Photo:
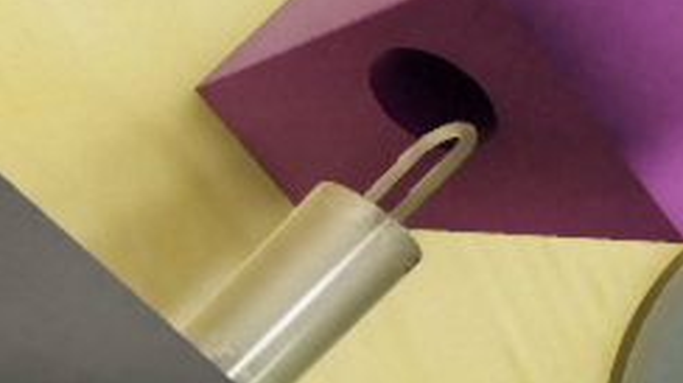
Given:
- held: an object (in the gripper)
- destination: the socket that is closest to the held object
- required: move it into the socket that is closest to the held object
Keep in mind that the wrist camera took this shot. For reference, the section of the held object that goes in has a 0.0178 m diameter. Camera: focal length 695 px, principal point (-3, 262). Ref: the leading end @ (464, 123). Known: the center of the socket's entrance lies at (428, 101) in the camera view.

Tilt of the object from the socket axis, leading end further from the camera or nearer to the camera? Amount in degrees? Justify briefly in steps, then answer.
If it were straight, the object would be seen about 58° from end-on
It's seen about 69° from end-on
Its back end leans 69 - 58 = 11° further from the camera, so its leading end points nearer to the camera
So: Nearer, 11°

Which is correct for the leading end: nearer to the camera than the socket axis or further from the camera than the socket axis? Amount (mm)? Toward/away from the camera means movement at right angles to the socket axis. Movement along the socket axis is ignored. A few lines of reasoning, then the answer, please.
Leading end at (464, 123), socket at (428, 101)
Gap along the axis ≈ 1.6 mm
Pushed straight in, it lands at (472, 116)
Its miss has a component of 14.3 px nearer to the camera
Scale that way ≈ 4.15 px/mm
Offset = 14.3 / 4.15 = 3.4 mm
So: Nearer, 3.4 mm

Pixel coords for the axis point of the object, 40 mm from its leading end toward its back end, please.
(268, 324)

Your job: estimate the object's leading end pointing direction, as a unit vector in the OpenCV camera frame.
[0.66, -0.74, -0.14]

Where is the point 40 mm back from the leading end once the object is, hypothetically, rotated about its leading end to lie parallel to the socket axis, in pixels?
(268, 314)
